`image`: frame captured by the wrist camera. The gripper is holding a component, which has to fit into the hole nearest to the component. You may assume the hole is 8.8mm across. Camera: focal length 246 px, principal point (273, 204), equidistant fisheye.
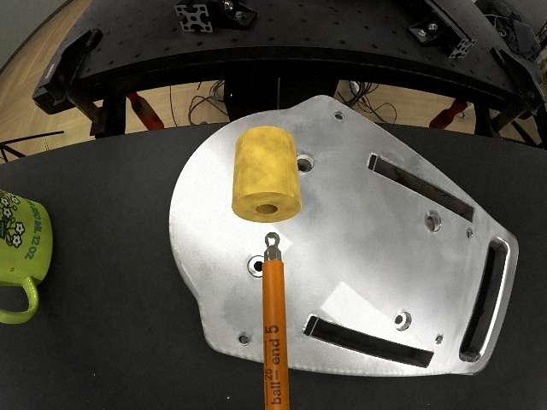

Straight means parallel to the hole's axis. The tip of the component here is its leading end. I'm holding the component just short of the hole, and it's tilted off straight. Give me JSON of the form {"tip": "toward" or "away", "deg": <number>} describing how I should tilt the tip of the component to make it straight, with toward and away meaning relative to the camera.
{"tip": "toward", "deg": 5}
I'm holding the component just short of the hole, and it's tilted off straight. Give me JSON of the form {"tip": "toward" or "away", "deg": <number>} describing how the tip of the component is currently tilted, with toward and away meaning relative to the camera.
{"tip": "away", "deg": 5}
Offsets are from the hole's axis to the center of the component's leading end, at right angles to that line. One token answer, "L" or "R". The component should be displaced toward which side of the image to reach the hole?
L
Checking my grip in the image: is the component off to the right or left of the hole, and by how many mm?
Right, 2 mm
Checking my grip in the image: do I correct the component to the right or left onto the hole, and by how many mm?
Left, 2 mm
